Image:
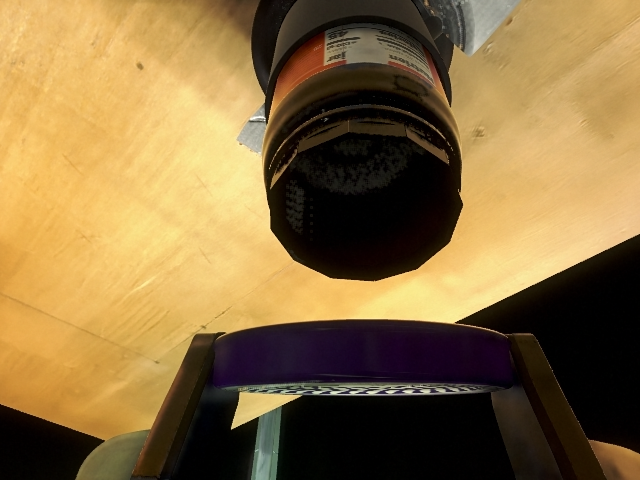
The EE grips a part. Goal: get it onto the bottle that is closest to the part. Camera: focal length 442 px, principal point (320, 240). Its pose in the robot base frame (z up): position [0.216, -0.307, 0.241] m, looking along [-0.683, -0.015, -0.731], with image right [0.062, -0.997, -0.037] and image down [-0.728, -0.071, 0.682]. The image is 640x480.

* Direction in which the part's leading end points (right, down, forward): [0.01, -0.93, 0.37]
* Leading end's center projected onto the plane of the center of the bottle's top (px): (354, 218)
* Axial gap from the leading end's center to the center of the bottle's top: 47.0 mm
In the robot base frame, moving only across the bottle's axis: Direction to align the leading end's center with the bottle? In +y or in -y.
-y
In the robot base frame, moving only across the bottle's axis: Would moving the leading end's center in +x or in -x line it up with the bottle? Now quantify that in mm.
0.7 mm +x
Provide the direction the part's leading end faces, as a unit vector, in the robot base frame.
[0.42, 0.05, -0.90]
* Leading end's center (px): (358, 347)
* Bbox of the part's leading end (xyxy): [214, 318, 511, 363]
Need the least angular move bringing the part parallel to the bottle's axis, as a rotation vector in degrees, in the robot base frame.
[-3, 25, 0]
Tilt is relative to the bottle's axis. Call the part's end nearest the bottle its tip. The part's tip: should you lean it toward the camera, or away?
away
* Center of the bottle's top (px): (363, 217)
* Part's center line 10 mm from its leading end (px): (359, 392)
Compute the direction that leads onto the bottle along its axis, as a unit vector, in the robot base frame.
[0.00, 0.00, -1.00]
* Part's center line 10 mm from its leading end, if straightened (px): (359, 386)
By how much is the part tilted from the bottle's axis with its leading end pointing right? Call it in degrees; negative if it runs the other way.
1
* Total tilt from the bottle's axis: 25°
